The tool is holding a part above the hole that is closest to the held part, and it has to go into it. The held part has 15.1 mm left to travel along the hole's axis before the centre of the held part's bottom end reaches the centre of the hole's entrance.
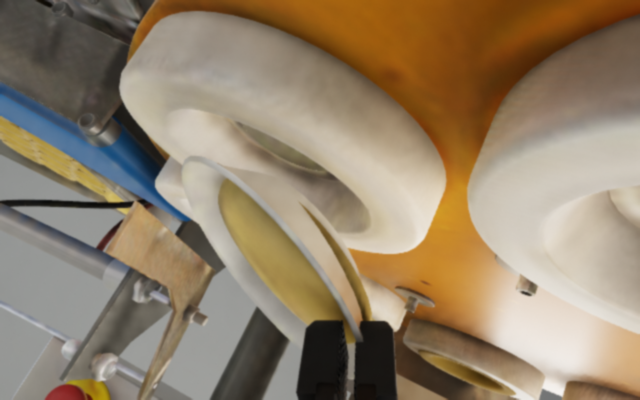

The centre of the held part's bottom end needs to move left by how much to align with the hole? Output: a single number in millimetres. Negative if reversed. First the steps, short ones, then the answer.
Leading end at (303, 241), hole at (269, 179)
Gap along the axis ≈ 15.1 mm
Pushed straight in, it lands at (326, 197)
Its miss has a component of 58.5 px right
Scale that way ≈ 3.24 px/mm
Offset = 58.5 / 3.24 = 18.1 mm
So: +18.1
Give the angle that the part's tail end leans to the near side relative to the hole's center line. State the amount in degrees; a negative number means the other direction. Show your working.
If it were straight, the part would be seen about 78° from end-on
It's seen about 70° from end-on
Its tail end leans 78 - 70 = 8° to the near side, so its leading end points to the far side
So: +8
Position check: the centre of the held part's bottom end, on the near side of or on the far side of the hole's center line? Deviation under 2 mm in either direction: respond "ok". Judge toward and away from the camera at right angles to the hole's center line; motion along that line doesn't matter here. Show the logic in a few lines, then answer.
Leading end at (303, 241), hole at (269, 179)
Gap along the axis ≈ 15.1 mm
Pushed straight in, it lands at (326, 197)
Its miss has a component of 11.2 px to the near side
Scale that way ≈ 0.97 px/mm
Offset = 11.2 / 0.97 = 11.5 mm
So: near side
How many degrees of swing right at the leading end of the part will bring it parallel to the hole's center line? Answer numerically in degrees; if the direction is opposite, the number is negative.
-22
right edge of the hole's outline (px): (366, 231)
